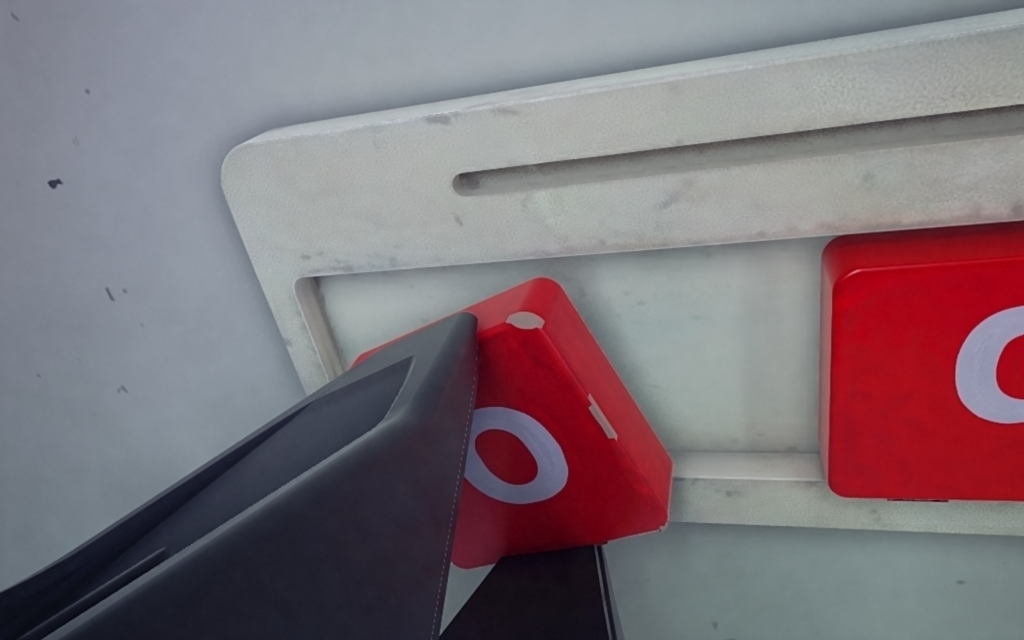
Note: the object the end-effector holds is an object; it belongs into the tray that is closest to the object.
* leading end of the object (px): (510, 413)
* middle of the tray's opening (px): (556, 376)
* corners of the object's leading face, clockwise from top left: (348, 358), (552, 266), (680, 471), (478, 521)
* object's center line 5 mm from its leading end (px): (499, 439)
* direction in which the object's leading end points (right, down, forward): [0.26, -0.52, 0.81]
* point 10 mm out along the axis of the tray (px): (540, 423)
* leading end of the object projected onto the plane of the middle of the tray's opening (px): (521, 385)
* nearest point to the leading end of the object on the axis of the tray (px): (547, 404)

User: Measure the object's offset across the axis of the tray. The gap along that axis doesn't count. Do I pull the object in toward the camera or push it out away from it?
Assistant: Pull it in toward the camera, 3.5 mm.

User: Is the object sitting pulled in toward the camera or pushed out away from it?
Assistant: Pushed out away from the camera, 3.5 mm.

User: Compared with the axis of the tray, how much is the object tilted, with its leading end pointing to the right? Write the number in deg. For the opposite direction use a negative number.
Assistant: 1

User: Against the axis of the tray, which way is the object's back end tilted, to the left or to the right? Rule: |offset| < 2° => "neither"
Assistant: neither

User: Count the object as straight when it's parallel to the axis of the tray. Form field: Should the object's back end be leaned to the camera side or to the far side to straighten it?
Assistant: The back end should be leaned 2° to the camera side.

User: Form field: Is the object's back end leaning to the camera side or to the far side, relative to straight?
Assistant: The back end leans 2° to the far side.

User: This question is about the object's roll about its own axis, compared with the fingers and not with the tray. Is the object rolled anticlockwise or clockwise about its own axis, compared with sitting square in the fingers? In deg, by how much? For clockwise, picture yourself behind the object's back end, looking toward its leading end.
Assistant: anticlockwise, 6°

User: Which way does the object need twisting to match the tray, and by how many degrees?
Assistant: Clockwise, 21°
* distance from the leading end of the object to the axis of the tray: 5.3 mm
